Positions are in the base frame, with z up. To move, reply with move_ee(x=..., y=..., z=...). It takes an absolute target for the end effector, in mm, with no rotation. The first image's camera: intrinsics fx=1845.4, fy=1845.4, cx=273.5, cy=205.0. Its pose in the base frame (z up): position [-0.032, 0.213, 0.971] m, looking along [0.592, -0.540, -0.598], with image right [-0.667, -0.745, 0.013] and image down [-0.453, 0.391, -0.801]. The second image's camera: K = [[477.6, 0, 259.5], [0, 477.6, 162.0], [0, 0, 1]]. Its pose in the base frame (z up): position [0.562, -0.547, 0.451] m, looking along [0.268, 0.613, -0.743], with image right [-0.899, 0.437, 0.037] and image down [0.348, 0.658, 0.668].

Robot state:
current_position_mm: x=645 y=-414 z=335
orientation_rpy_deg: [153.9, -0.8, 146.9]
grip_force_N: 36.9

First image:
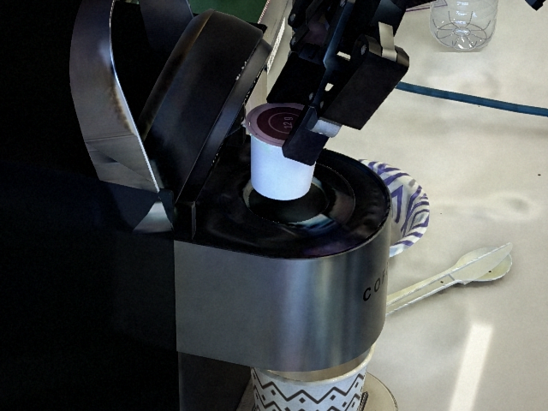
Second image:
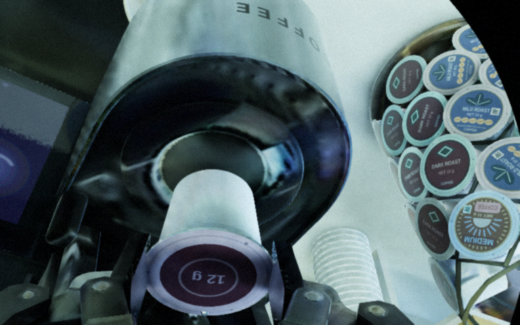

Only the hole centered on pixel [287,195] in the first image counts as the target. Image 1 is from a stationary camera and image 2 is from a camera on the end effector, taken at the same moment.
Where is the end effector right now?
x=645 y=-414 z=335

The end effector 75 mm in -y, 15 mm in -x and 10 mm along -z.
move_ee(x=630, y=-489, z=325)

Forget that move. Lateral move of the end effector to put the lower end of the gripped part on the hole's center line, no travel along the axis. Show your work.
Now at x=645 y=-414 z=335
Move by x=-2 y=-4 z=0
x: 645 - 2 = 643
y: -414 - 4 = -418
z: 335 + 0 = 335
=> move_ee(x=643, y=-418, z=335)
